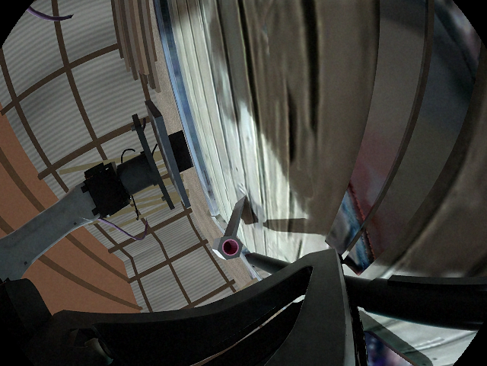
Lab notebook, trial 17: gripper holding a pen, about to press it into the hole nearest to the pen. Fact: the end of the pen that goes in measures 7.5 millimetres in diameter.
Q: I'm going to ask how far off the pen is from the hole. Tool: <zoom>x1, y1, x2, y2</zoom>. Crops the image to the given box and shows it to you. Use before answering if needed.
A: <zoom>200, 200, 300, 300</zoom>
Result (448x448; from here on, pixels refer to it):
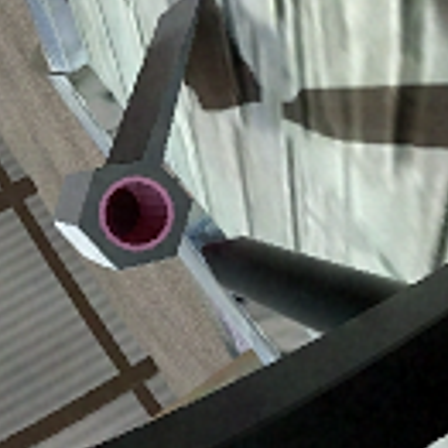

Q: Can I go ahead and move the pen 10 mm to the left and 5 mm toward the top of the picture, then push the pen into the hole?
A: No. Swing the pen's back end 4 degrees to the left and 5 degrees toward the top of the picture, pivoting on its leading end. Then make that move, and push it straight in.
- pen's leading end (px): (203, 249)
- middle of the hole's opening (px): (136, 213)
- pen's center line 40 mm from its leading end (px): (339, 301)
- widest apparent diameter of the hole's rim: 64 px
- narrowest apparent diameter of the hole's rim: 63 px
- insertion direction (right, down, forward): [-0.27, 0.31, 0.91]

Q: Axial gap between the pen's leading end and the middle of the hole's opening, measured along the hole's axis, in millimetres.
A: Can't tell exactly from nearly end-on: about 0 to 8 mm. A look from the side would settle it.
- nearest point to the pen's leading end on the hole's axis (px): (138, 213)
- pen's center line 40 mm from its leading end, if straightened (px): (315, 268)
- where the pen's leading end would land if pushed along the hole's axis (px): (201, 249)
